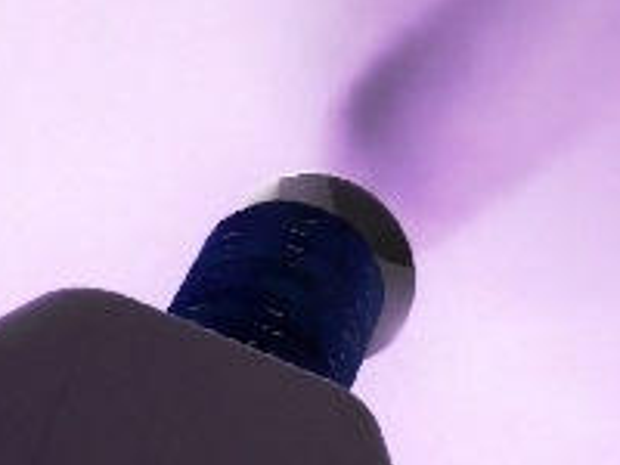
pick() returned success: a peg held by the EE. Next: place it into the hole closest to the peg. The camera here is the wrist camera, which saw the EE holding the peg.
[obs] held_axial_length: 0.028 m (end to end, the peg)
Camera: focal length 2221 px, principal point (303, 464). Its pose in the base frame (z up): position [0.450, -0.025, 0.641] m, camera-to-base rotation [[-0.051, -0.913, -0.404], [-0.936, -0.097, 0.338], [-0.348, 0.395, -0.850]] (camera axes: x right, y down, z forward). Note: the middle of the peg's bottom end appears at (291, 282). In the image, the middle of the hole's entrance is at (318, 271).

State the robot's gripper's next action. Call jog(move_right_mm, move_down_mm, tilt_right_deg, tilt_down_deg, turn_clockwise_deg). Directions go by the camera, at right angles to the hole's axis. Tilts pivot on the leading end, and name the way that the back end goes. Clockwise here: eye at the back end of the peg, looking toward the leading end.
jog(-1.4, 2.1, -8, -7, 0)
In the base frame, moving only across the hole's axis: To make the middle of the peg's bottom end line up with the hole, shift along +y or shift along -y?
+y
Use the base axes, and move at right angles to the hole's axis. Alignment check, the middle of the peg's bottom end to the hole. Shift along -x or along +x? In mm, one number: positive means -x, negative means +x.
2.0
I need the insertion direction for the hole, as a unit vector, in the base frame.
[0.00, 0.00, -1.00]
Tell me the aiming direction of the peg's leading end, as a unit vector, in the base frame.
[0.13, 0.13, -0.98]
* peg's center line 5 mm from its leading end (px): (264, 339)
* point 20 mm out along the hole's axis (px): (134, 444)
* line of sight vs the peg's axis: 30°
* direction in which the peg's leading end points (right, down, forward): [0.21, -0.52, 0.82]
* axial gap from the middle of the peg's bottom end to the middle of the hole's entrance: 7.1 mm
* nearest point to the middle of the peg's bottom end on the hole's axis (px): (261, 325)
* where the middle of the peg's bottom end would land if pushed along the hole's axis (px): (347, 230)
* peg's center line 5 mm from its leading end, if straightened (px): (247, 323)
